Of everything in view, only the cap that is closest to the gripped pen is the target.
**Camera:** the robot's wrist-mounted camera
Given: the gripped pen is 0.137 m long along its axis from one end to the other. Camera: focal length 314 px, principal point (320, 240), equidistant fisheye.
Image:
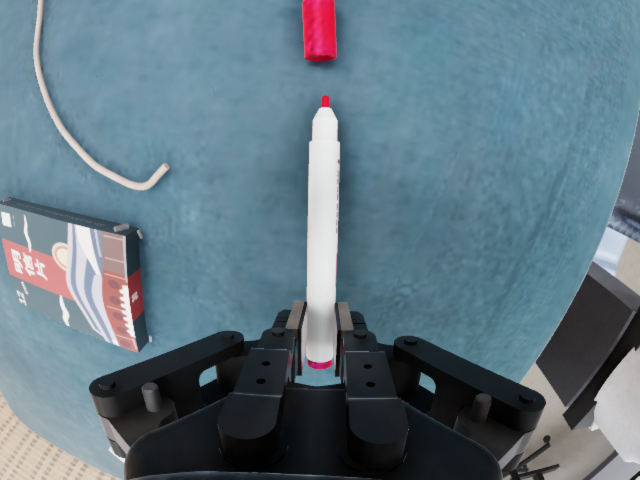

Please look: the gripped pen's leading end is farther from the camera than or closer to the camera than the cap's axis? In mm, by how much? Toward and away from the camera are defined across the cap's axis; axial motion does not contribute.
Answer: Unclear from this view: probably between 7.0 mm closer and 5.0 mm farther. I'd look again from closer, or from another side.

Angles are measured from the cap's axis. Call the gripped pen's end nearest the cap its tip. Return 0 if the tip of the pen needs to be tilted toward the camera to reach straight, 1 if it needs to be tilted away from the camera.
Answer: 0

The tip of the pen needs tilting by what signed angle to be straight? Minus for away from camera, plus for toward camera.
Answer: +16°

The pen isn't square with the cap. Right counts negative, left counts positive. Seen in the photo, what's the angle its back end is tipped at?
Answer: 3°

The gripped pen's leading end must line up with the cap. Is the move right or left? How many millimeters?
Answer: left, 1.6 mm

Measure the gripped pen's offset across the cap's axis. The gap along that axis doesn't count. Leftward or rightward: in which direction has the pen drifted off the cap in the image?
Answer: Rightward

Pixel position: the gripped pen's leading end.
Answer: (325, 95)

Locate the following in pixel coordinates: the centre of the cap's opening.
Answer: (320, 58)

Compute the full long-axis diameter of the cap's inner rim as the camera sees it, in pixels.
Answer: 28 px

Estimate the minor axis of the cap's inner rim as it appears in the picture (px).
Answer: 5 px

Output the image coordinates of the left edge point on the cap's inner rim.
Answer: (306, 59)

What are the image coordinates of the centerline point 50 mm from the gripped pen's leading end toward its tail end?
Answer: (323, 196)

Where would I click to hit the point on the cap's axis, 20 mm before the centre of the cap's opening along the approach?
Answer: (322, 97)

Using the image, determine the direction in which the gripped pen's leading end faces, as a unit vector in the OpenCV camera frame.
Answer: [0.02, -0.99, -0.11]

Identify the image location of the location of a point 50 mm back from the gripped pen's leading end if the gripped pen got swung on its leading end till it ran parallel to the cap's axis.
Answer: (329, 193)

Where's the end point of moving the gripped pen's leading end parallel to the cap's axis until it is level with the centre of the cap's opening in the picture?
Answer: (324, 58)
